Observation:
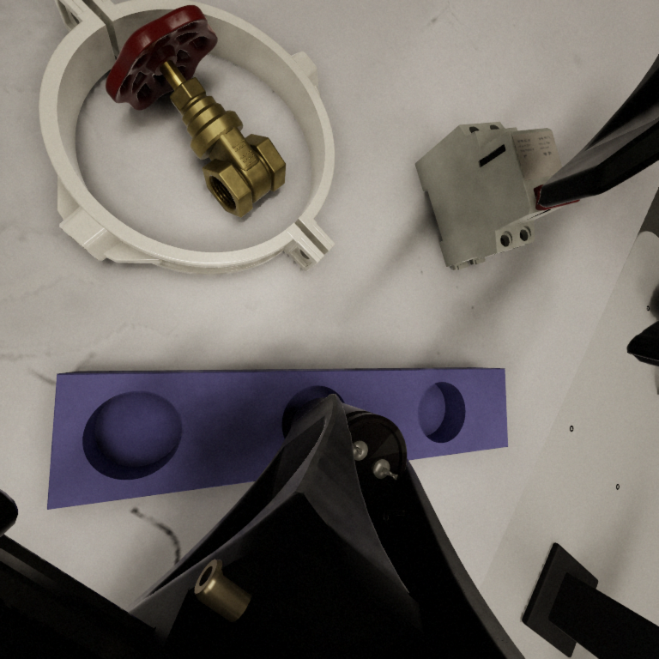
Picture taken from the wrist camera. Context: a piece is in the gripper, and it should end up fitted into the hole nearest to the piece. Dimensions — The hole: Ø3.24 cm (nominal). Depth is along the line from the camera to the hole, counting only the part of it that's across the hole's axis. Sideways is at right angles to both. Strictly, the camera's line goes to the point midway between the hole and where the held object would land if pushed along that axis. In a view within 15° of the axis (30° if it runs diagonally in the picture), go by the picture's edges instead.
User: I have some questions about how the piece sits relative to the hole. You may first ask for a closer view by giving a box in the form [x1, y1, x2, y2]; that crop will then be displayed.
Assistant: [240, 340, 420, 520]
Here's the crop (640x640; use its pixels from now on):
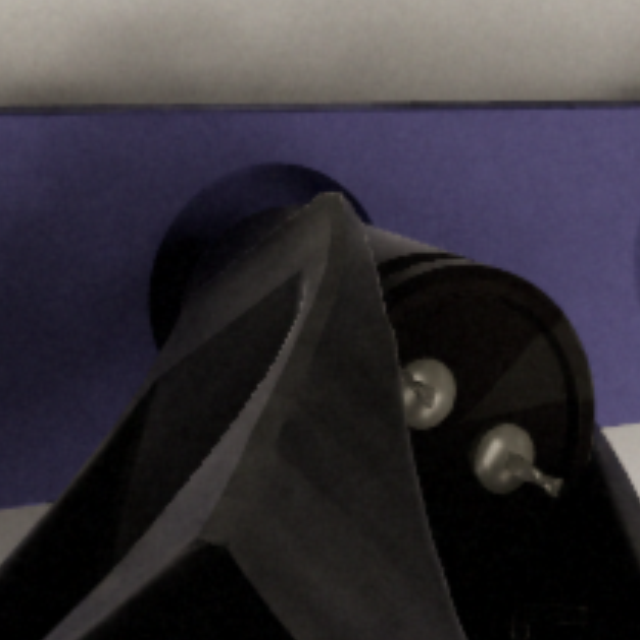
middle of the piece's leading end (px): (284, 315)
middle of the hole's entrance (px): (272, 289)
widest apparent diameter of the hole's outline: 260 px
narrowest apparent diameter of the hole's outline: 233 px
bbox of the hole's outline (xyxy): [148, 162, 386, 419]
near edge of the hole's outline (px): (166, 232)
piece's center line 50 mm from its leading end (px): (470, 429)
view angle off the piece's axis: 23°
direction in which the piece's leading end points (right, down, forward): [-0.36, 0.08, 0.93]
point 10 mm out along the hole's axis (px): (300, 304)
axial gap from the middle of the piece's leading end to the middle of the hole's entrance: 0.3 mm
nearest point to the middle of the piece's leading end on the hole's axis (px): (273, 290)
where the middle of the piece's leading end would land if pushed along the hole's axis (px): (283, 314)
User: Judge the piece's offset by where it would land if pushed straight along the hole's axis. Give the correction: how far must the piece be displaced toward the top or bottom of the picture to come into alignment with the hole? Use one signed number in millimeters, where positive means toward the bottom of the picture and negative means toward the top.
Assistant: -2.0 mm
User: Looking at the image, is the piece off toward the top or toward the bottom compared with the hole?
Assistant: It's off toward the bottom of the image.
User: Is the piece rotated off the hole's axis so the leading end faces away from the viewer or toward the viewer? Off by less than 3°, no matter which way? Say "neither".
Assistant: neither
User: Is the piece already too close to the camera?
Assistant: No
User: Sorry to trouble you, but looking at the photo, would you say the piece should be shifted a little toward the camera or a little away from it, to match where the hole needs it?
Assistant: toward
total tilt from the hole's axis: 2°
